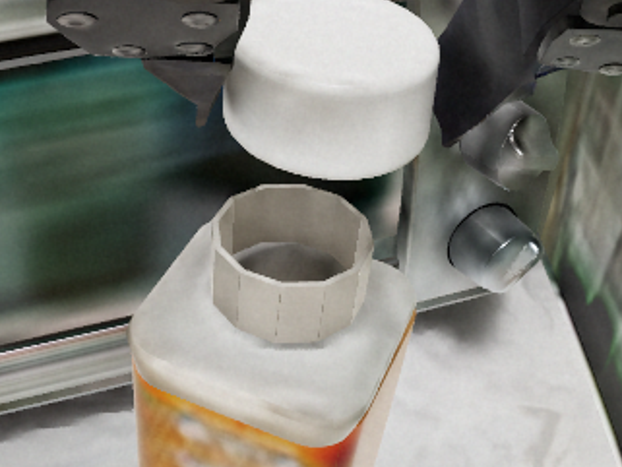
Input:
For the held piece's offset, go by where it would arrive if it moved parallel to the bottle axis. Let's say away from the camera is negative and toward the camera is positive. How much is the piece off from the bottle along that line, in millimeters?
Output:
+2 mm

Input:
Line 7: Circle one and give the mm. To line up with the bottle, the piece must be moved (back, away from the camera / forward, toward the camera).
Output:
Back, away from the camera, 2 mm

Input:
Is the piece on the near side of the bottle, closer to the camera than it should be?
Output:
Yes

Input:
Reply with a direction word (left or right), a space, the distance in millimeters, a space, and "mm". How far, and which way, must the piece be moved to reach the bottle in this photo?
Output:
left 4 mm
